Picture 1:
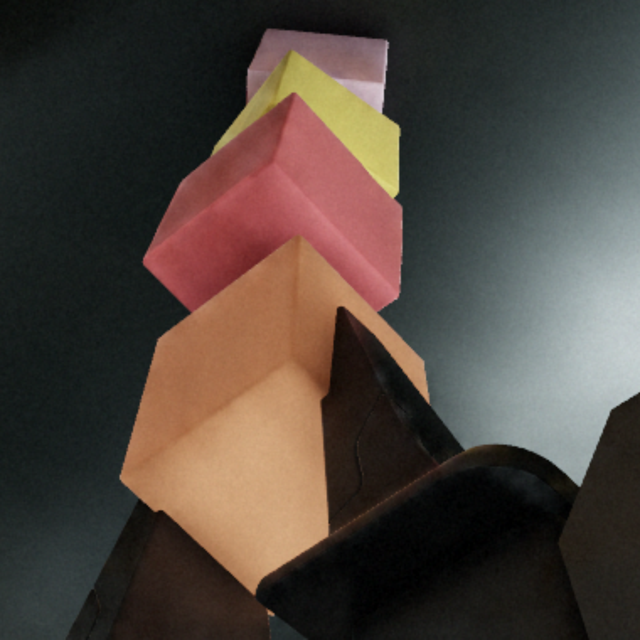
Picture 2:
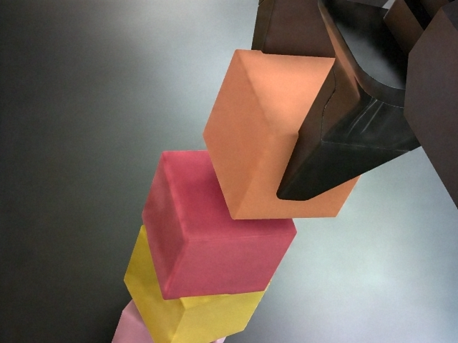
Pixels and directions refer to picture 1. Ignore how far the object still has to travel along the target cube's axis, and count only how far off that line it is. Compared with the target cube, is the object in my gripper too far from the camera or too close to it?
It's too far from the camera.

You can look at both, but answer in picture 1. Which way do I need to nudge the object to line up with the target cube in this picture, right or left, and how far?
Left, 6.7 mm

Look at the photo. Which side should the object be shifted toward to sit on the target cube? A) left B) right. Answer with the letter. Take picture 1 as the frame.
A

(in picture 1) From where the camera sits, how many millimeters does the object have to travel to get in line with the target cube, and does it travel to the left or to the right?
6.7 mm, to the left

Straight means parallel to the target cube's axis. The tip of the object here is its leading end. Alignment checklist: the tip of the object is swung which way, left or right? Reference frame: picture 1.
left

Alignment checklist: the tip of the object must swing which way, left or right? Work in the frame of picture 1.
right
